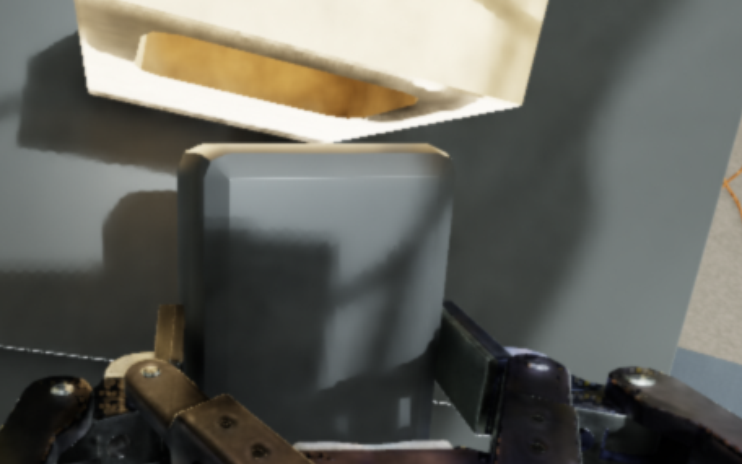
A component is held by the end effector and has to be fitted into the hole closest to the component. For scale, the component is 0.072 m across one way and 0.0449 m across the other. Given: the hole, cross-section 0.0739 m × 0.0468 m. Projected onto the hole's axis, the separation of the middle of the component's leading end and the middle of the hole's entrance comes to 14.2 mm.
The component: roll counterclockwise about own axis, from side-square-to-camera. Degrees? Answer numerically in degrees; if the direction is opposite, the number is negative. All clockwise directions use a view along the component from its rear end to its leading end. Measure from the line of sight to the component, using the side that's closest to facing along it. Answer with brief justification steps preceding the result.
Across its leading end, its midline runs from [198, 143] to [410, 143]
Square to the camera, that would run from [199, 143] to [425, 143]
So it's rolled about 21° clockwise
Final answer: -21

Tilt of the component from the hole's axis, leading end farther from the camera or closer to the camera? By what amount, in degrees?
8° closer

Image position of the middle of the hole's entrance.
[267, 83]

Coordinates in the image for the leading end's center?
[308, 143]

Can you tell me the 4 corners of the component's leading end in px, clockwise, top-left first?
[189, 143], [380, 143], [447, 143], [210, 143]

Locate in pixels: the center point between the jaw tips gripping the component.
[298, 324]

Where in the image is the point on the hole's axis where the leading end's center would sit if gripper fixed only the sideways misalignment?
[257, 133]

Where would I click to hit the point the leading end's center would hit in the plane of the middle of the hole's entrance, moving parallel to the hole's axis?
[318, 93]

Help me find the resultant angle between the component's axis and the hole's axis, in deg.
12
